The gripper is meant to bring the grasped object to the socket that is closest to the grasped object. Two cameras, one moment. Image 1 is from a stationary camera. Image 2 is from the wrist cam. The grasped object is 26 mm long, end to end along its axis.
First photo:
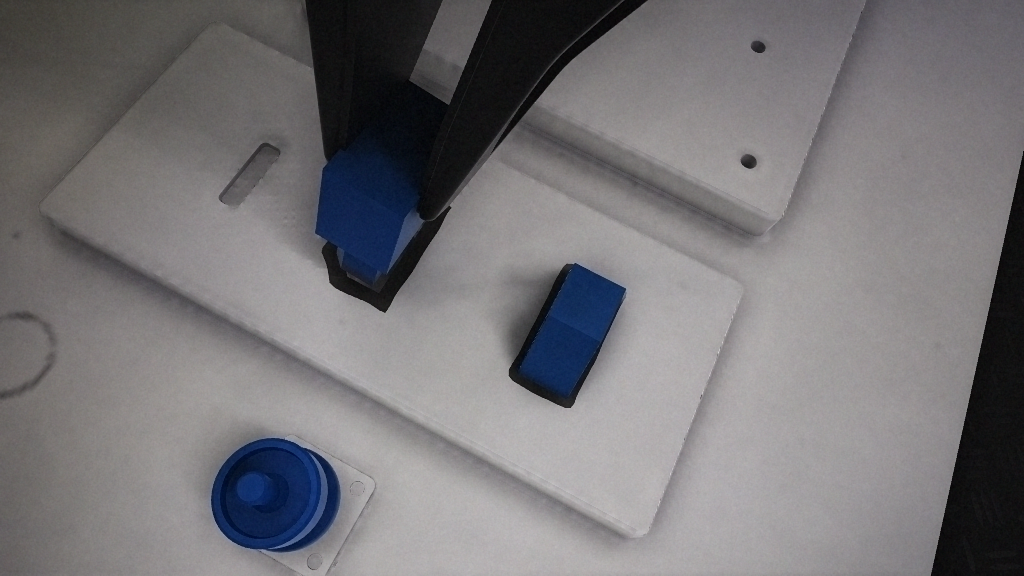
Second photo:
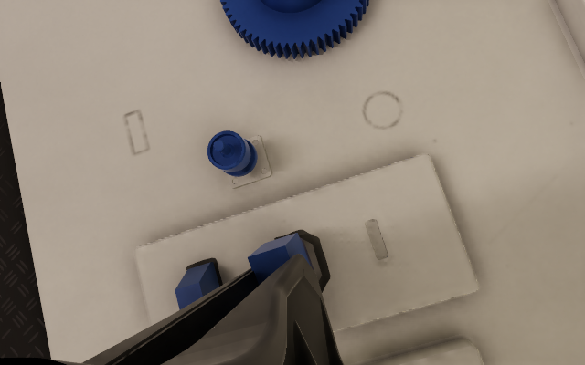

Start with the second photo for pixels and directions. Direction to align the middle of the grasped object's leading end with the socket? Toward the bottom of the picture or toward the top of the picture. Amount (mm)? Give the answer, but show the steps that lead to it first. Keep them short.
Leading end at (298, 259), socket at (303, 263)
Gap along the axis ≈ 4.3 mm
Pushed straight in, it lands at (300, 258)
Its miss has a component of 5.1 px toward the top of the picture
Scale that way ≈ 2.83 px/mm
Offset = 5.1 / 2.83 = 1.8 mm
=> 1.8 mm down

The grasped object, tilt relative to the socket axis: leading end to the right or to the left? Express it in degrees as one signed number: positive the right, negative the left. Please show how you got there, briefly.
Leading end at (298, 259)
10 mm back along its center line: (291, 268)
If it were straight, that would be at (294, 261)
The difference has a component of 2.7 px to the left
At about 3.05 px/mm, that's 2.7 / 3.05 = 0.9 mm
Its tail end leans asin(0.9 / 10) = 5° that way, so its leading end points to the right
=> +5

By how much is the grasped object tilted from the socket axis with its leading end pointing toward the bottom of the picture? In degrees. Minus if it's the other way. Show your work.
Leading end at (298, 259)
10 mm back along its center line: (291, 268)
If it were straight, that would be at (294, 261)
The difference has a component of 7.2 px toward the bottom of the picture
At about 3.14 px/mm, that's 7.2 / 3.14 = 2.3 mm
Its tail end leans asin(2.3 / 10) = 13° that way, so its leading end points toward the top of the picture
=> -13

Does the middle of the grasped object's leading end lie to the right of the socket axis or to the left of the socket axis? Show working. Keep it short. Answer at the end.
Leading end at (298, 259), socket at (303, 263)
Gap along the axis ≈ 4.3 mm
Pushed straight in, it lands at (300, 258)
Its miss has a component of 3.7 px to the left
Scale that way ≈ 2.76 px/mm
Offset = 3.7 / 2.76 = 1.3 mm
=> Left
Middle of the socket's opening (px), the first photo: (382, 238)
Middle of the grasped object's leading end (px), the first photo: (377, 239)
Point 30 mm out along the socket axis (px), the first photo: (363, 142)
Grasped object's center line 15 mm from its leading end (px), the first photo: (391, 189)
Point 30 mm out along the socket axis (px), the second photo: (290, 271)
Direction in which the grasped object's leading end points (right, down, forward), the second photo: [0.24, -0.11, 0.97]
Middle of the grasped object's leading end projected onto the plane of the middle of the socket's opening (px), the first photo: (379, 249)

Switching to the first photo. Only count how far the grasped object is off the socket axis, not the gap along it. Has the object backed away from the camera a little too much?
No
